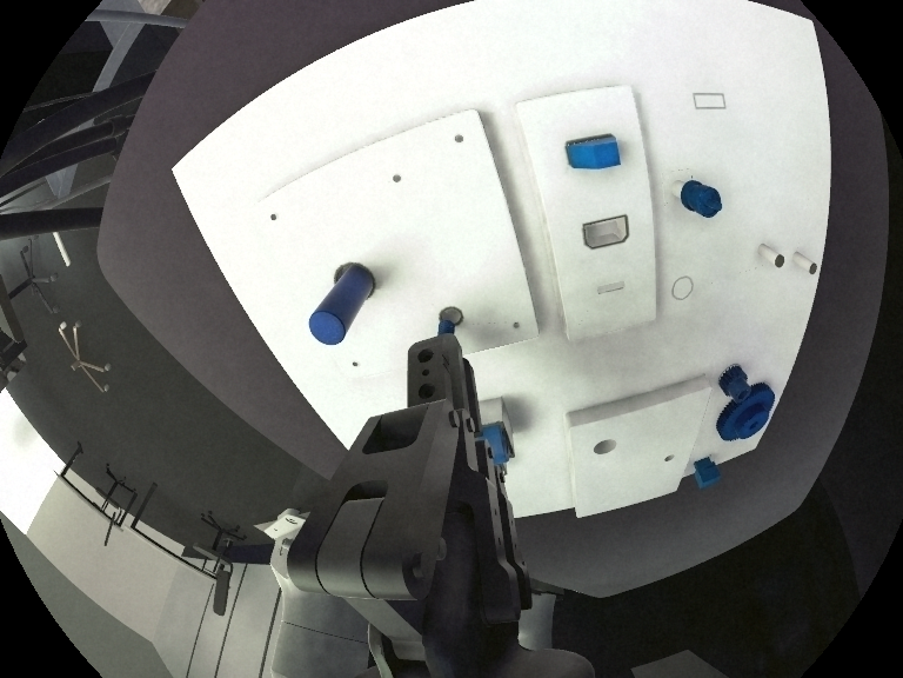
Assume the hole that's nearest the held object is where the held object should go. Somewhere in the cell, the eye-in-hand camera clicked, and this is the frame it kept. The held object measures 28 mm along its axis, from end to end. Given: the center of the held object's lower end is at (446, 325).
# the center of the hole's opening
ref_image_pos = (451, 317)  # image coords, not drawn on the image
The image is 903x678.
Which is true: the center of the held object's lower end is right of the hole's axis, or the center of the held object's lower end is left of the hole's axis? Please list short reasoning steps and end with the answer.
Leading end at (446, 325), hole at (451, 317)
Gap along the axis ≈ 2.3 mm
Pushed straight in, it lands at (447, 322)
Its miss has a component of 3.4 px left
Scale that way ≈ 2.07 px/mm
Offset = 3.4 / 2.07 = 1.6 mm
Answer: left
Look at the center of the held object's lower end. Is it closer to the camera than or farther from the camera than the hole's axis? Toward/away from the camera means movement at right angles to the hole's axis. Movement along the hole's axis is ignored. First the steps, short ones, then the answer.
Leading end at (446, 325), hole at (451, 317)
Gap along the axis ≈ 2.3 mm
Pushed straight in, it lands at (447, 322)
Its miss has a component of 5.6 px farther from the camera
Scale that way ≈ 1.75 px/mm
Offset = 5.6 / 1.75 = 3.2 mm
Answer: farther
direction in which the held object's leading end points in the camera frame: [0.06, -0.77, 0.64]
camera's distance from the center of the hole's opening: 16.1 cm
